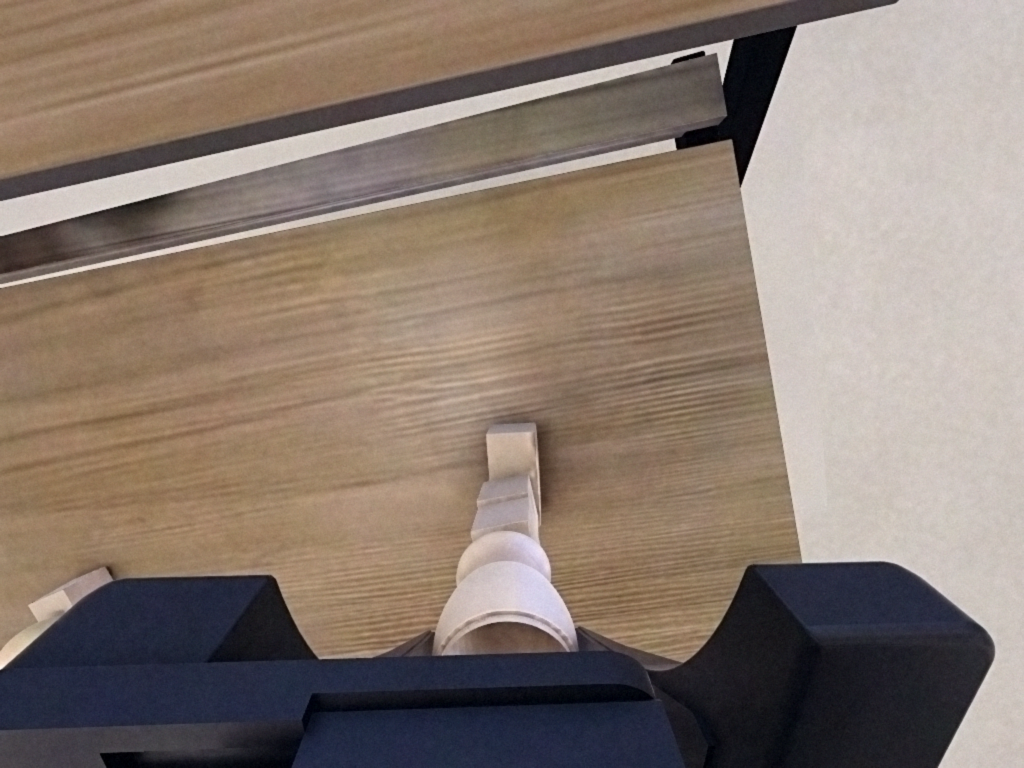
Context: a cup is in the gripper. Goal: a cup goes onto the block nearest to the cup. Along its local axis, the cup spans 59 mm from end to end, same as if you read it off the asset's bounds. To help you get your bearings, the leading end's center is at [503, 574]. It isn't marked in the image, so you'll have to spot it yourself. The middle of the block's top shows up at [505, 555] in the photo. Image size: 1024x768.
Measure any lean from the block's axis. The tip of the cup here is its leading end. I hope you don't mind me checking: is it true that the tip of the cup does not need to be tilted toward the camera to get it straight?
No
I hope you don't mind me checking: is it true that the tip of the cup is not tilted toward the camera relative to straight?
Yes
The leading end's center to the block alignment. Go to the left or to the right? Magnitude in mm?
0.4 mm left
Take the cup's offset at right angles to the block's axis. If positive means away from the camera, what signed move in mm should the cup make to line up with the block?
+2.7 mm
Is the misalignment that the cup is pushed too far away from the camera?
No
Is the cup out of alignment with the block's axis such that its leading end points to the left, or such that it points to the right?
Left
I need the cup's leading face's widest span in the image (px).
94
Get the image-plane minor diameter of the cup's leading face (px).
87
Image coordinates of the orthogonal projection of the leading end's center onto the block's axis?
[502, 580]
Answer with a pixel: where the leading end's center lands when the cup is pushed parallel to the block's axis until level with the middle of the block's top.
[506, 549]
